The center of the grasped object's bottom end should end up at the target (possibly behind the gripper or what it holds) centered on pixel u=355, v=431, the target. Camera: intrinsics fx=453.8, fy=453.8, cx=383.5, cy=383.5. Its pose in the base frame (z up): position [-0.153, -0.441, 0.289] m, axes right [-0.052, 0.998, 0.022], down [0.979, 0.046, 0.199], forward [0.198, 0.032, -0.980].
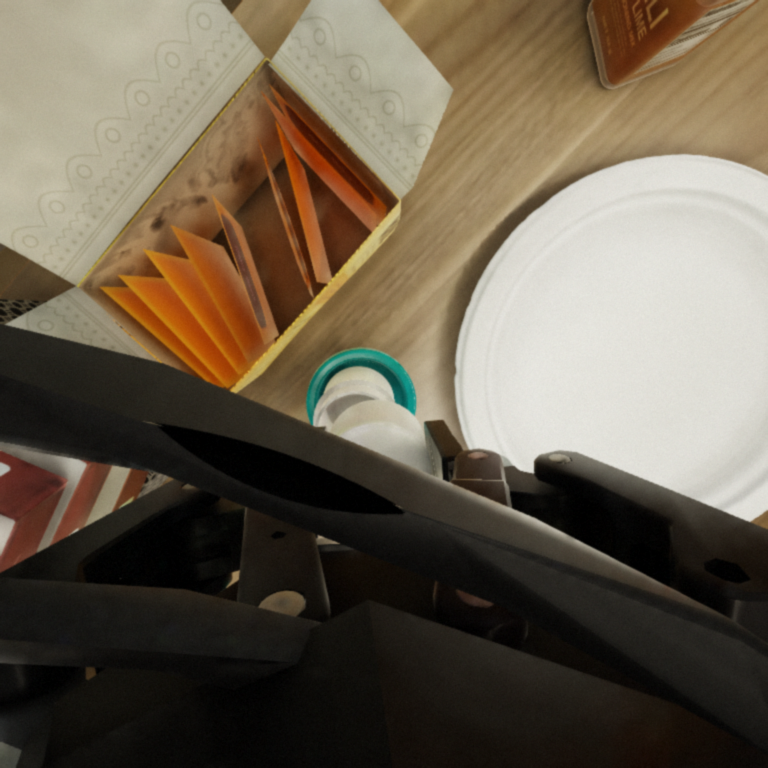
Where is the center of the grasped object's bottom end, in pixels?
(376, 444)

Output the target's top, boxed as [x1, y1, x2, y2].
[314, 391, 397, 470]

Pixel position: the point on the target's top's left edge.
(313, 429)

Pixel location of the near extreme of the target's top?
(357, 391)

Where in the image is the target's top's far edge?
(353, 471)

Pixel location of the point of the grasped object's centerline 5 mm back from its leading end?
(376, 451)

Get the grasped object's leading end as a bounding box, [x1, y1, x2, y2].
[328, 399, 423, 486]

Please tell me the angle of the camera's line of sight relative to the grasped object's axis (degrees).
27

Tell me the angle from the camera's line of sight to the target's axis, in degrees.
18

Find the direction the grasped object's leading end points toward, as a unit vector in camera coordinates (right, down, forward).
[-0.04, -0.32, 0.95]

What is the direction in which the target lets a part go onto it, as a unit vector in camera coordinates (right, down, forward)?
[-0.02, -0.20, 0.98]

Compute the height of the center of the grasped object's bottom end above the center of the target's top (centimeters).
0.9

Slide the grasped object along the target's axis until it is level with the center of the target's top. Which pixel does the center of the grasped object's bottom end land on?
(376, 435)

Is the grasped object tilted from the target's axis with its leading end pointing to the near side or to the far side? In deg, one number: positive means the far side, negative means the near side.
-7

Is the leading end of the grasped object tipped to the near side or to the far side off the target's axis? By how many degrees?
7° to the near side

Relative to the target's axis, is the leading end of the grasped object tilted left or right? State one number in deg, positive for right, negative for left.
-1

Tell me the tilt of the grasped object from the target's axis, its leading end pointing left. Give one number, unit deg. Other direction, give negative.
1

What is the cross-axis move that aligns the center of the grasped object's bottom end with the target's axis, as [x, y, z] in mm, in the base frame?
[-1.2, -7.4, 0.0]

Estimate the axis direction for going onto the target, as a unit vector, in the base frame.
[0.00, 0.00, -1.00]

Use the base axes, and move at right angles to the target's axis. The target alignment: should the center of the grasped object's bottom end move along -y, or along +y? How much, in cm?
0.7 cm -y

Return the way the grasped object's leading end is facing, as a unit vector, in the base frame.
[-0.13, -0.02, -0.99]

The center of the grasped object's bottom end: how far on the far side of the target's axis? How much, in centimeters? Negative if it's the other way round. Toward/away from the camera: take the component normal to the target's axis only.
0.1

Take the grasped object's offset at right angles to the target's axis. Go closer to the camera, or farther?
Closer.

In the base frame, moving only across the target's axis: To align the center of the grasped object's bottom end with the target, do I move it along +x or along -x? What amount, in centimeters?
0.1 cm -x

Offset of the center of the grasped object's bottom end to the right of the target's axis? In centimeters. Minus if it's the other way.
0.7

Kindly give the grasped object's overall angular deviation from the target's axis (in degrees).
7
